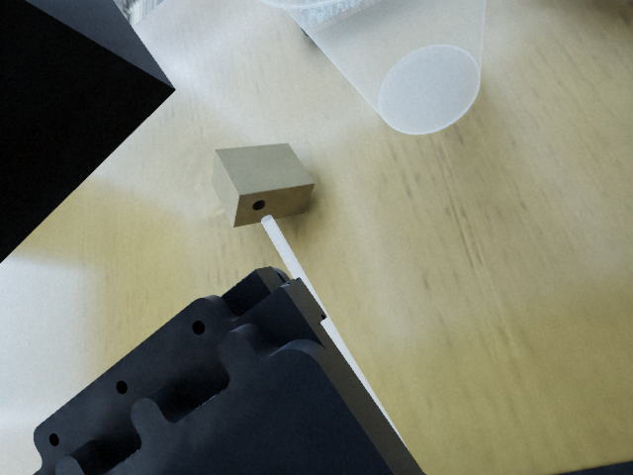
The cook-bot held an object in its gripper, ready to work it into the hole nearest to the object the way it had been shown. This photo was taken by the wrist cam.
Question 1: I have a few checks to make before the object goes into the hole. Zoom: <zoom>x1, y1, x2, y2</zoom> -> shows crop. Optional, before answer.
<zoom>200, 180, 310, 290</zoom>
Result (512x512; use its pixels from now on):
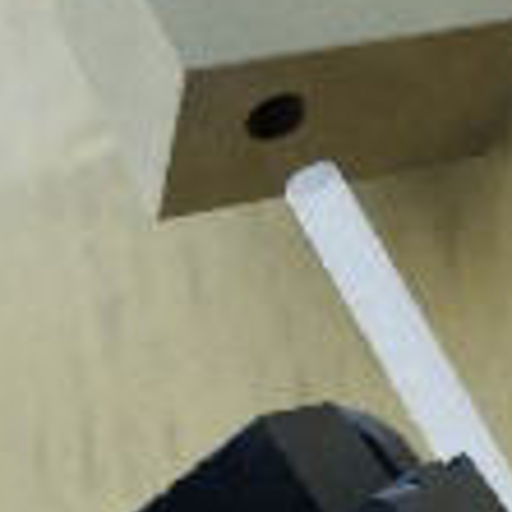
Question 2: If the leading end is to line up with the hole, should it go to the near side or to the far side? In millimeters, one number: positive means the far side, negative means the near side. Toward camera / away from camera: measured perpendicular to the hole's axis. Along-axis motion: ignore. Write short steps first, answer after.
Leading end at [311, 181], hole at [276, 117]
Gap along the axis ≈ 14.2 mm
Pushed straight in, it lands at [263, 94]
Its miss has a component of 26.3 px to the near side
Scale that way ≈ 5.06 px/mm
Offset = 26.3 / 5.06 = 5.2 mm
So: 5.2
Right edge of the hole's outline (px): [305, 101]
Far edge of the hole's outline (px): [286, 134]
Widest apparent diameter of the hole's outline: 66 px
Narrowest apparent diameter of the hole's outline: 39 px
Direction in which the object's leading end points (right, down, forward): [-0.49, -0.77, 0.40]
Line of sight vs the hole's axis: 53°
